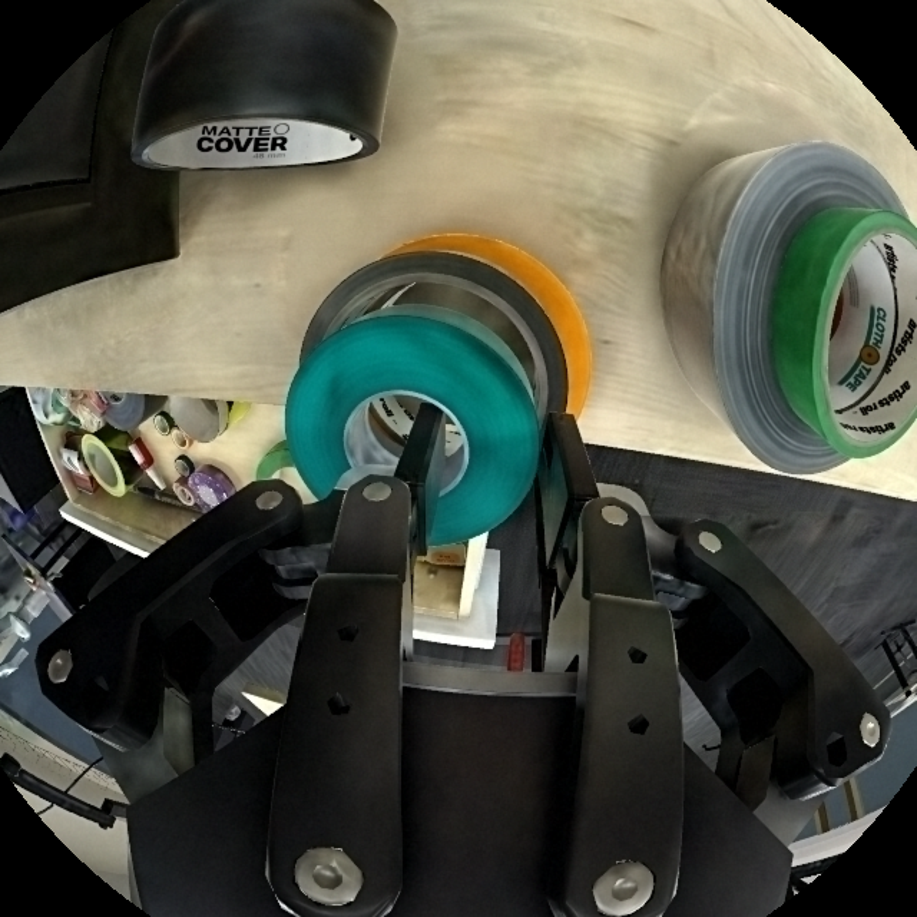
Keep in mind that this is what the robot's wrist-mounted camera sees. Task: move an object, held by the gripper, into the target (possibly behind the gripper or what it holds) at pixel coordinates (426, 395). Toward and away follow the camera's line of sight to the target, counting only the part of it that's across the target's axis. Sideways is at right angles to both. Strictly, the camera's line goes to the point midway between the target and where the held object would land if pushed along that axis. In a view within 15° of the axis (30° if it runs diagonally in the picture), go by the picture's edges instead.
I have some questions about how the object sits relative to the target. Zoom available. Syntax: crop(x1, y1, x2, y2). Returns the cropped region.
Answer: crop(320, 170, 700, 550)
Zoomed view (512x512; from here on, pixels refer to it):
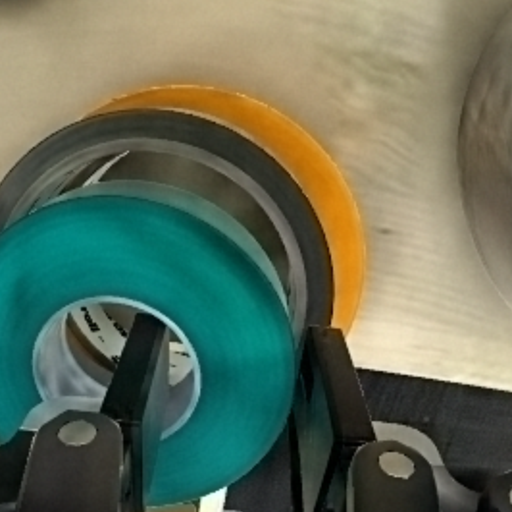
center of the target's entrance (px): (144, 303)
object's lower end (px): (132, 335)
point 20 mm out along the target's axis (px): (126, 338)
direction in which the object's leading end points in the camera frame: [0.09, -0.52, 0.85]
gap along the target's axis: 10.8 mm
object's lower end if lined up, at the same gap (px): (135, 320)
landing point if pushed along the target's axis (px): (141, 317)
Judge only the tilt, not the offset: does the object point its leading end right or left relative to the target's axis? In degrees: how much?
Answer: 1.2° left
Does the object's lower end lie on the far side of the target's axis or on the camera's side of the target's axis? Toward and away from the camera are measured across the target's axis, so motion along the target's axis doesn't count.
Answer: far side
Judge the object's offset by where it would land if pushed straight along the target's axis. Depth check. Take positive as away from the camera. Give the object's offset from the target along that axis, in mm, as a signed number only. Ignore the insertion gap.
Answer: +3.7
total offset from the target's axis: 3.8 mm
